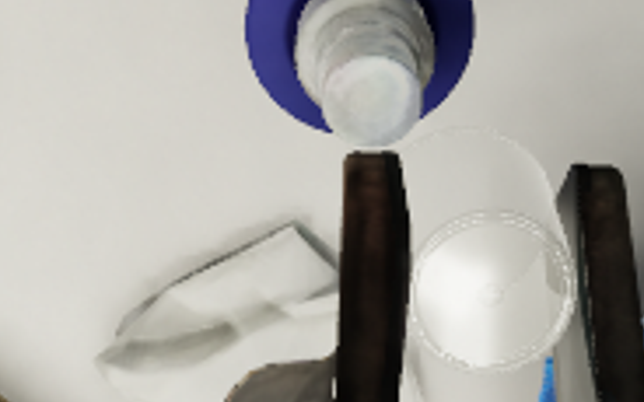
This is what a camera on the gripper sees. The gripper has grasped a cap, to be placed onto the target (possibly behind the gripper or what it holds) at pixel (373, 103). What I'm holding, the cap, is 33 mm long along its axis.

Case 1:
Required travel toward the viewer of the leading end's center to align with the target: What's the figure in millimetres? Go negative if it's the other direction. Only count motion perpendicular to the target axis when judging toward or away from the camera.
+9.9

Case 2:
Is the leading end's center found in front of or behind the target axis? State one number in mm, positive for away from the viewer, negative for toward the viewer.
+9.9

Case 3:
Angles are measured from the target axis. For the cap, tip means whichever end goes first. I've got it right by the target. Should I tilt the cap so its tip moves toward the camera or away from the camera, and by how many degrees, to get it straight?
Tip toward the camera, 8°

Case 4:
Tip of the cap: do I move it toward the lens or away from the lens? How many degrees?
Toward the lens, 8°

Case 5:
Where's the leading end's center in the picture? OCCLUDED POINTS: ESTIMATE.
[463, 215]

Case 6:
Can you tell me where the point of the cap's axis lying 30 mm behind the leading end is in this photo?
[488, 286]

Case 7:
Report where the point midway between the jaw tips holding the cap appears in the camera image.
[479, 190]

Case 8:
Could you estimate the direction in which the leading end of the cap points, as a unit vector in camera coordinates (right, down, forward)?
[-0.13, -0.21, 0.97]

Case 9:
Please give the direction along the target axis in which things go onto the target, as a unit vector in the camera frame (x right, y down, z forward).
[-0.16, -0.34, 0.93]

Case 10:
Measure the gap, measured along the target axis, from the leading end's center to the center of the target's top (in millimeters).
32.8 mm

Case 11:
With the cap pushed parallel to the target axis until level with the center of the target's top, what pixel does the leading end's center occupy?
[439, 141]
